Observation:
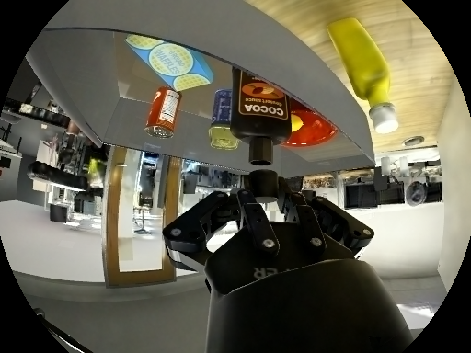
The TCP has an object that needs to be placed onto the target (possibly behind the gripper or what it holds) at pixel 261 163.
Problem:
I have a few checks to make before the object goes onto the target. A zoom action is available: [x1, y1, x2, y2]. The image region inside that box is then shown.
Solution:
[220, 130, 320, 230]
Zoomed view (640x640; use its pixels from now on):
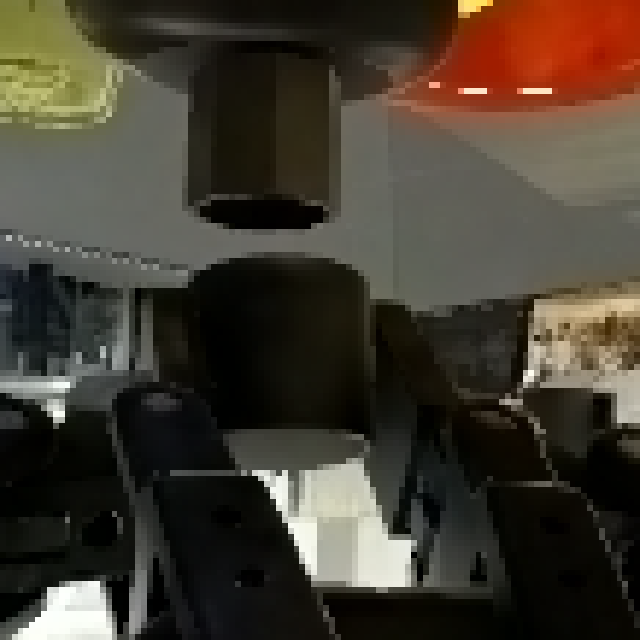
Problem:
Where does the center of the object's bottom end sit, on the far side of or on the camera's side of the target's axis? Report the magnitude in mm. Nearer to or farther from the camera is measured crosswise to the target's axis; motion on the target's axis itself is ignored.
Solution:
Can't tell exactly from this view: somewhere between 0.0 mm and 16.0 mm to the far side. I'd look again from closer, or from another side.
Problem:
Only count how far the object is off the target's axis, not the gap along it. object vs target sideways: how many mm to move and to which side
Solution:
2.6 mm, left
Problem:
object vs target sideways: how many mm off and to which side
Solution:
2.6 mm, right
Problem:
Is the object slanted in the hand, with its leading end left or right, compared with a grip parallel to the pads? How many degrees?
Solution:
right, 0.2 degrees
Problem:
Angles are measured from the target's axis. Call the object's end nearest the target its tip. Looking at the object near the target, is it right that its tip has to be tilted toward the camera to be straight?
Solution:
Yes
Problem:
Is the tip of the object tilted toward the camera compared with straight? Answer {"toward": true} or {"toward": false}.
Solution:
{"toward": false}
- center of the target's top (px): x=262, y=215
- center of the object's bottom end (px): x=276, y=291
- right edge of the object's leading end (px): x=371, y=291
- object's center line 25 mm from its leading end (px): x=276, y=443
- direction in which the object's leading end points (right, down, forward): [0.06, -0.93, 0.36]
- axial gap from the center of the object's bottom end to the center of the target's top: 11.8 mm
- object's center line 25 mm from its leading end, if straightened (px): x=270, y=447
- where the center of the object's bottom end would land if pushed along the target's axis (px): x=278, y=219
